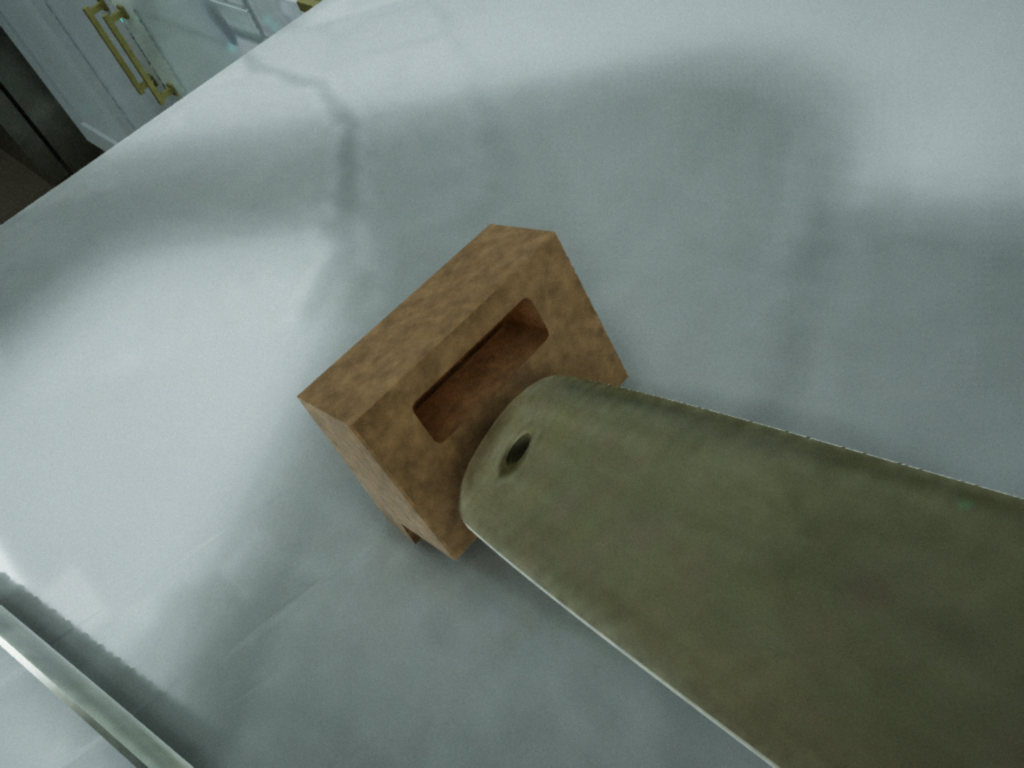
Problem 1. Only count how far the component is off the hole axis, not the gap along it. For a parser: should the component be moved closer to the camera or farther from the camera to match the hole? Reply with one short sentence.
It should be moved closer to the camera.
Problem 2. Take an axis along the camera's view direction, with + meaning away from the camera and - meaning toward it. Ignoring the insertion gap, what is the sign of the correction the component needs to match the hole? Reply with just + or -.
-
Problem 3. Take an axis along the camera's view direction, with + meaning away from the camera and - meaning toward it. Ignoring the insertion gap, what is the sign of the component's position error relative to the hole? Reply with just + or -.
+
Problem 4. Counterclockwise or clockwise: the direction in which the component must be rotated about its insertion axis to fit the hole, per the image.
clockwise
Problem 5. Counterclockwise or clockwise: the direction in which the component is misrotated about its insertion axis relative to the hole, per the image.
counterclockwise
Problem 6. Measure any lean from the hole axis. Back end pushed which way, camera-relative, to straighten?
Away from the camera.
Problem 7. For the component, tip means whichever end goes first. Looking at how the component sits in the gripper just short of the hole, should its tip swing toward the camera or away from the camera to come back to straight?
Its tip should swing 20.1° toward the camera.
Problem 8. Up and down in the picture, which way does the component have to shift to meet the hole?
Up
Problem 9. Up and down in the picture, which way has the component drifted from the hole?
Down
